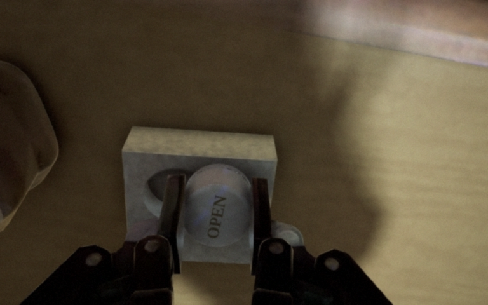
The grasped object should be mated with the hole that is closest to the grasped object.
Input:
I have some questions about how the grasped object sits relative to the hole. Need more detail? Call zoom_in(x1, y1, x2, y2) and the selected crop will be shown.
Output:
zoom_in(110, 75, 340, 305)
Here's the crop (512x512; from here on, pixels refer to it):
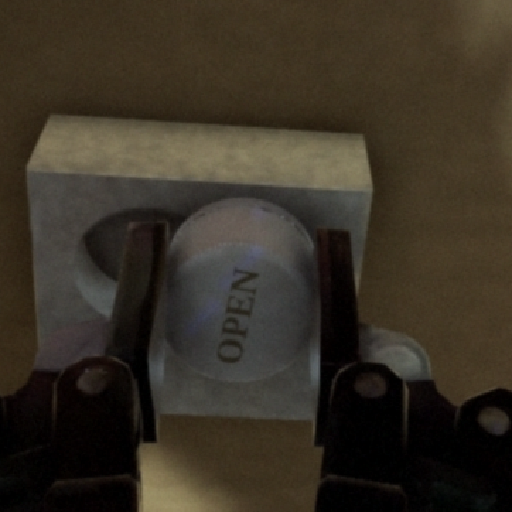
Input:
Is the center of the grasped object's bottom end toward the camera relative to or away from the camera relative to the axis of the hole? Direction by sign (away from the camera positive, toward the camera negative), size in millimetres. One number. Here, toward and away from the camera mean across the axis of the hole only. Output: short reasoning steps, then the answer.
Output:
Leading end at (241, 266), hole at (148, 270)
Gap along the axis ≈ 2.9 mm
Pushed straight in, it lands at (242, 258)
Its miss has a component of 22.5 px toward the camera
Scale that way ≈ 3.84 px/mm
Offset = 22.5 / 3.84 = 5.9 mm
Answer: -5.9
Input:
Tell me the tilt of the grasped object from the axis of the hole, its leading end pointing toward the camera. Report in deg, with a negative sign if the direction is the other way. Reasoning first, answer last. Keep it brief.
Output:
If it were straight, the grasped object would be seen about 36° from end-on
It's seen about 26° from end-on
Its back end leans 36 - 26 = 10° toward the camera, so its leading end points away from the camera
Answer: -10
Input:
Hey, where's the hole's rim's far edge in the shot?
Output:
(143, 328)
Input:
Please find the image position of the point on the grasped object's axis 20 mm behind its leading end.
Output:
(238, 313)
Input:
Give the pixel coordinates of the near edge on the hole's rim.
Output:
(154, 207)
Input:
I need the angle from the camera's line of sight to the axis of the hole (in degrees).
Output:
37°
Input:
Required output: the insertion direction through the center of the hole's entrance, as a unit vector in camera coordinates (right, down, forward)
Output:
[-0.02, -0.50, 0.86]
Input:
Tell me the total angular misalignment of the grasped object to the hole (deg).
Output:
10°
